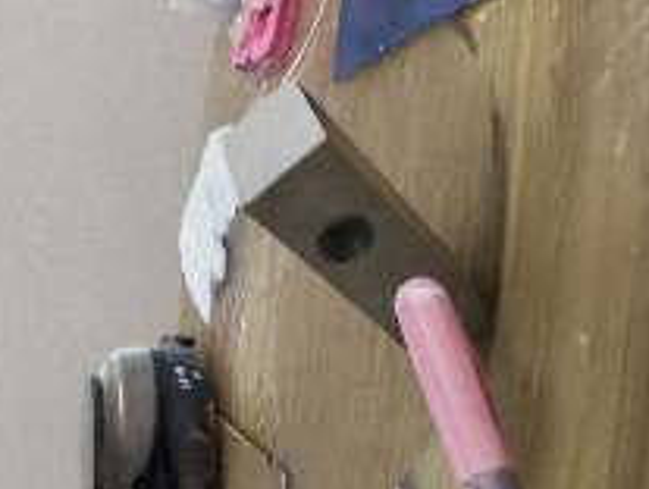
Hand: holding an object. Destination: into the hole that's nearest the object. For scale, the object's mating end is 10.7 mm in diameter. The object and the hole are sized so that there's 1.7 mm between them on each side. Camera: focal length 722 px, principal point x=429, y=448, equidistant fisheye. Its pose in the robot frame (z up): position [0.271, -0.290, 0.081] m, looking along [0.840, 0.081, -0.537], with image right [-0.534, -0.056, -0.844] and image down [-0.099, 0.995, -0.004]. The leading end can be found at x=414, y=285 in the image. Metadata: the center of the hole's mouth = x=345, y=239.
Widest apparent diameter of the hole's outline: 60 px
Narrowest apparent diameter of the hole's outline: 46 px
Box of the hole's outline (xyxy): [316, 214, 374, 262]
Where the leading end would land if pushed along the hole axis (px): x=365, y=197

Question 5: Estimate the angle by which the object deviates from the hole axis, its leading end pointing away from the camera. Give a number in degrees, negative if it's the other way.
-7.6

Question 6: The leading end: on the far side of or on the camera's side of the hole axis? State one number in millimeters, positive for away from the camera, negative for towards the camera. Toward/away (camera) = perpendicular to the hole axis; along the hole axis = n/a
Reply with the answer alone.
-8.3
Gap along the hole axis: 33.3 mm
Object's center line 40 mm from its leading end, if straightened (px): x=498, y=440

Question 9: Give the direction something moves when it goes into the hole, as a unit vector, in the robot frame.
[0.73, -0.69, 0.00]
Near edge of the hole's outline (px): x=334, y=218

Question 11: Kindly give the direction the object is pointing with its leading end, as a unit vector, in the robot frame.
[0.60, -0.80, 0.02]
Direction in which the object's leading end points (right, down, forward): [-0.29, -0.85, 0.43]

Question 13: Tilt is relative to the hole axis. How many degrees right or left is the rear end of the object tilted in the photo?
5.8° left.

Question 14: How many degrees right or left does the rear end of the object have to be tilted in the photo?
5.8° right.
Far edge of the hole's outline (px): x=356, y=258
